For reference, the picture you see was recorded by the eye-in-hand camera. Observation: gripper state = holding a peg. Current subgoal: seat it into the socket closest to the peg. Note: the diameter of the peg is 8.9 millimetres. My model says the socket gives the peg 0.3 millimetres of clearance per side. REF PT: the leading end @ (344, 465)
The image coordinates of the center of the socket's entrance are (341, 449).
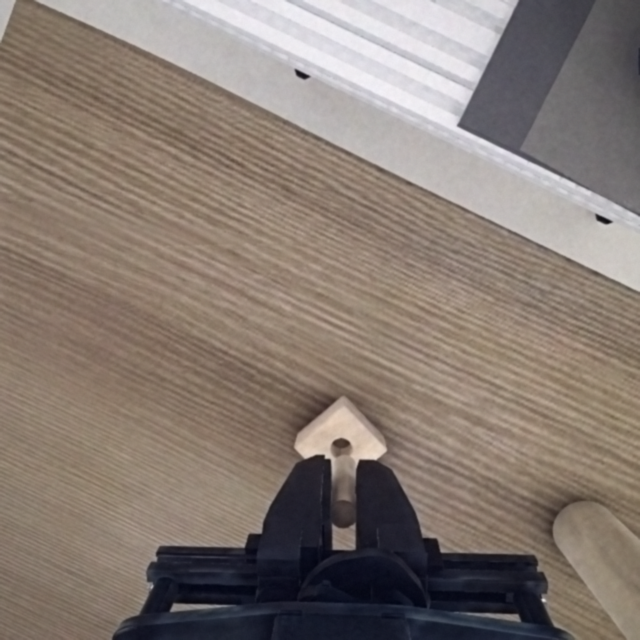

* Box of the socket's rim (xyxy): [330, 438, 352, 459]
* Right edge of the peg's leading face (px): (356, 465)
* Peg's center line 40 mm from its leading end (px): (343, 506)
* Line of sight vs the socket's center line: 21.1°
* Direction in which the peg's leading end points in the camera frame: [0.06, -0.03, 1.00]
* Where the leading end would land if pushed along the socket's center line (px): (344, 442)
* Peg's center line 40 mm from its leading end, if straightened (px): (345, 516)

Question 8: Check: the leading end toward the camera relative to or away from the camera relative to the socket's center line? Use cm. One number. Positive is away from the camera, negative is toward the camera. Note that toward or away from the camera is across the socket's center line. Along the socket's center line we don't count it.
-0.31

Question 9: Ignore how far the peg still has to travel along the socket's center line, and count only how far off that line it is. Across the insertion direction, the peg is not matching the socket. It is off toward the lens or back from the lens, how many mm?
Toward the lens, 3.1 mm.

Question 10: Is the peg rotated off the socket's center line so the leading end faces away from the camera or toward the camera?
Away

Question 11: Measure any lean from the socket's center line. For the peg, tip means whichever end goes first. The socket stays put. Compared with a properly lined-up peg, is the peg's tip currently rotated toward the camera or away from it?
The tip is rotated 4.9° away from the camera.
